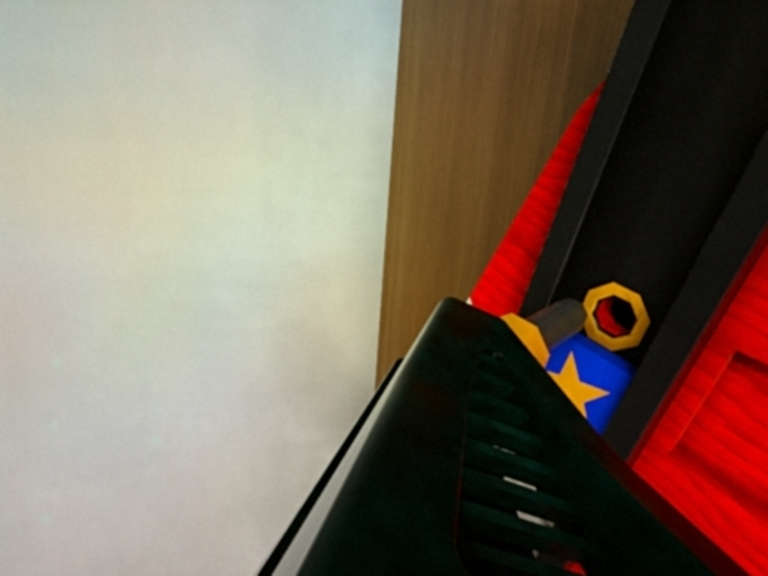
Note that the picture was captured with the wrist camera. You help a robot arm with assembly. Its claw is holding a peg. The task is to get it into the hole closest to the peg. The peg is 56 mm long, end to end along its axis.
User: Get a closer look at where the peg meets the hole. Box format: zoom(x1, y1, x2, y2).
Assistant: zoom(430, 180, 630, 380)
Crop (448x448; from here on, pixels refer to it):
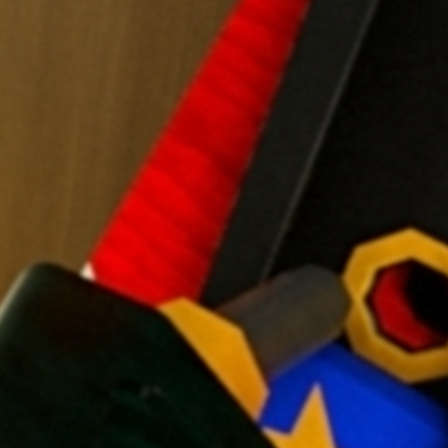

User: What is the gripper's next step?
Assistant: Tilt the peg's tail end 7.8° toward the top of the picture, pivoting on its leading end. Move the peg 4.4 mm toward the bottom of the picture and 4.6 mm toward the viewer. Then push it straight in.
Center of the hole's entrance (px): [409, 306]
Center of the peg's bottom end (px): [322, 296]
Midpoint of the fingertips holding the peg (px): [36, 364]
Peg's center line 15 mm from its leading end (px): [262, 333]
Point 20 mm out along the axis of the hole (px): [323, 336]
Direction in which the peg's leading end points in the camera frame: [0.73, -0.24, 0.64]

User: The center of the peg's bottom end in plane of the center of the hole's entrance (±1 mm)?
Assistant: No
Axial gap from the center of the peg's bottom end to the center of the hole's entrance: 9.5 mm
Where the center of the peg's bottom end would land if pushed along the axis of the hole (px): [362, 284]
